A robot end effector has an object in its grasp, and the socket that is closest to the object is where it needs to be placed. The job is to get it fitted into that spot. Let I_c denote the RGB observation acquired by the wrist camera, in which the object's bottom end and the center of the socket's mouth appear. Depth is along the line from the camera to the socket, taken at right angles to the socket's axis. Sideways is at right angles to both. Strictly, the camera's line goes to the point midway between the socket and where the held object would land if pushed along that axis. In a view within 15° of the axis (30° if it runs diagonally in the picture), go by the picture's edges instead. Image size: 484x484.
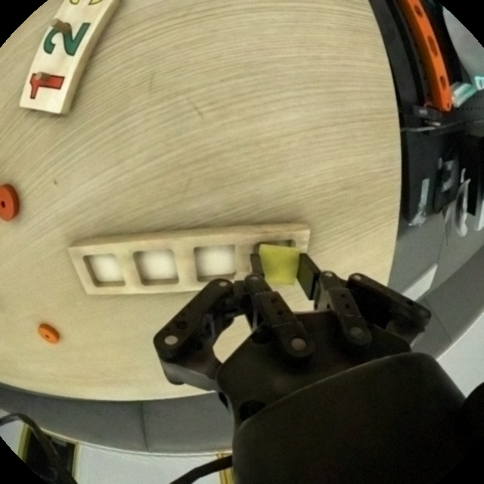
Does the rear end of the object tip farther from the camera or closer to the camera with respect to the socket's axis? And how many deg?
Closer, 17°

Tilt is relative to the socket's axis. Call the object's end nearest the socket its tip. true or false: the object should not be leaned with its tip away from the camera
true

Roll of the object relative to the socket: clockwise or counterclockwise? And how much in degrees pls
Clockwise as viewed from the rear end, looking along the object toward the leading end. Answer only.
Clockwise, 8°

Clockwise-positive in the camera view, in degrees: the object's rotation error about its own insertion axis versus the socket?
8°

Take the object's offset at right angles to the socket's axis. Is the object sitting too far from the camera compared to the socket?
No

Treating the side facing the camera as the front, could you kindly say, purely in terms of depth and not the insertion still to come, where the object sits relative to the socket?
In front of it

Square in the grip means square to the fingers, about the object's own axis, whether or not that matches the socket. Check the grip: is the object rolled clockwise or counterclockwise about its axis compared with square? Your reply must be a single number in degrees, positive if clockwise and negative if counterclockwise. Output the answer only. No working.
7
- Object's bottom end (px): (276, 262)
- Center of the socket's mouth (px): (274, 258)
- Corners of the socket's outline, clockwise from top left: (255, 242), (296, 239), (291, 273), (254, 277)
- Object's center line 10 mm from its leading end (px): (279, 267)
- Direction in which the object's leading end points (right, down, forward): [-0.05, -0.22, 0.97]
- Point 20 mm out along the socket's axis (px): (282, 272)
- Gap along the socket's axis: 9 mm
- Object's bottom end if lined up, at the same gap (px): (277, 264)
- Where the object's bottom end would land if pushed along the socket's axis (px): (273, 257)
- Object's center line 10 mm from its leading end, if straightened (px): (280, 270)
